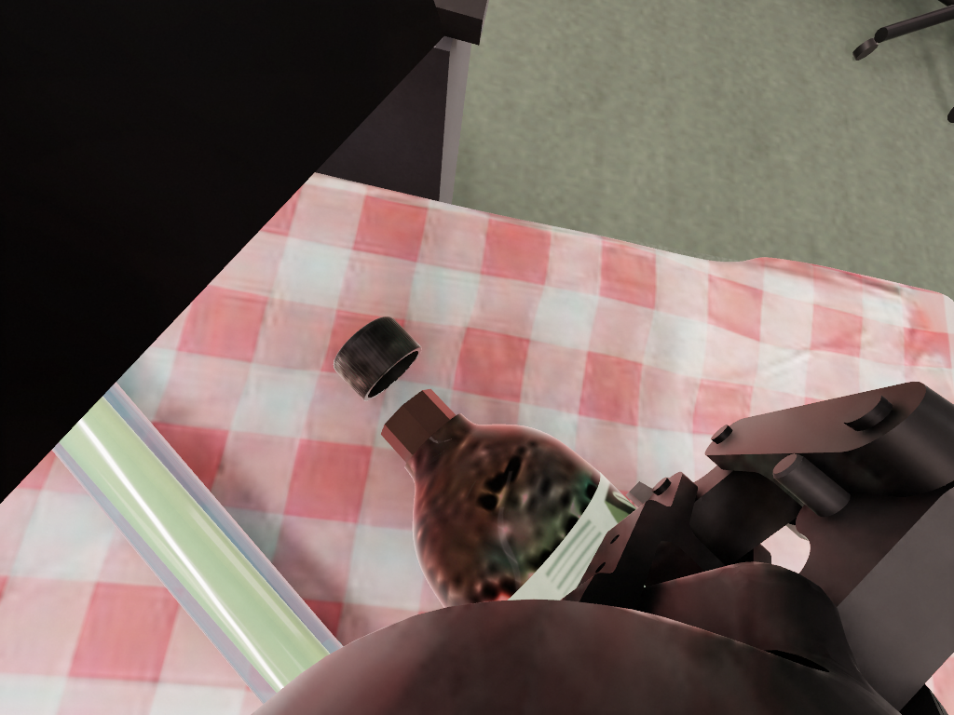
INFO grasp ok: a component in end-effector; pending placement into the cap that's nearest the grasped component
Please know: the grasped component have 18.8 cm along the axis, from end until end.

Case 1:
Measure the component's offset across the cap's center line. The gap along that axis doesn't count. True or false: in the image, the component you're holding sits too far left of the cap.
True
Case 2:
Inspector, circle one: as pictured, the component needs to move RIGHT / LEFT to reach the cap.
Right
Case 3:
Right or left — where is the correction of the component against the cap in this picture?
Right
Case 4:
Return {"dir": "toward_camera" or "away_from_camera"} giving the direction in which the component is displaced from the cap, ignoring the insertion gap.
{"dir": "toward_camera"}
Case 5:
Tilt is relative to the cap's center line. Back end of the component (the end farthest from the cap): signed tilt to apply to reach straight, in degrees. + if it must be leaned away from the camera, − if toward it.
6°
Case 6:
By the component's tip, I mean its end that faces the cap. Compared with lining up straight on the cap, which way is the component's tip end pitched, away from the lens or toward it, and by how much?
Away from the lens, 6°
